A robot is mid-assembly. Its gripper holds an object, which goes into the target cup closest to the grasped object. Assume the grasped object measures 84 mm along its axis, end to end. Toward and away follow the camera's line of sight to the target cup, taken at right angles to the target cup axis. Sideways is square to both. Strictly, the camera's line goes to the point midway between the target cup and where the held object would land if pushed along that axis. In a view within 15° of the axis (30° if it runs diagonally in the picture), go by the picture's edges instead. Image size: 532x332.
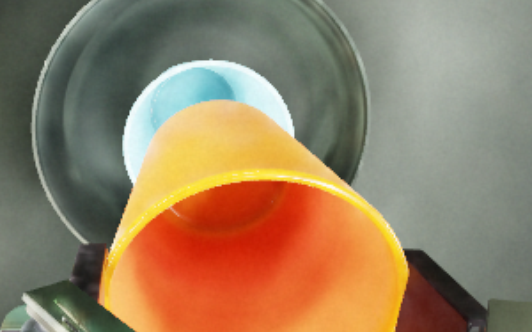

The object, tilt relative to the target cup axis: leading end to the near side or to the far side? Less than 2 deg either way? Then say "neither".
near side

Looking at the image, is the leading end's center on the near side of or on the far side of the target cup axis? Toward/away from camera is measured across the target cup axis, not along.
near side

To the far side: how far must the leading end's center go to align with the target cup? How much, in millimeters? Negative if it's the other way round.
6

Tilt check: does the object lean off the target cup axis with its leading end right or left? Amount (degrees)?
3.8 deg right

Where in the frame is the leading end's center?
(217, 167)

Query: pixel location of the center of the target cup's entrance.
(209, 147)

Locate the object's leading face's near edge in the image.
(189, 104)

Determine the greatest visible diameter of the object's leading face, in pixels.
147

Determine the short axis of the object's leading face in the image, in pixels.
131

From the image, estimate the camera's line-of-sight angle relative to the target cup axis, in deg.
16.7

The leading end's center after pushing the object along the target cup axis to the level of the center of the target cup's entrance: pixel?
(203, 134)
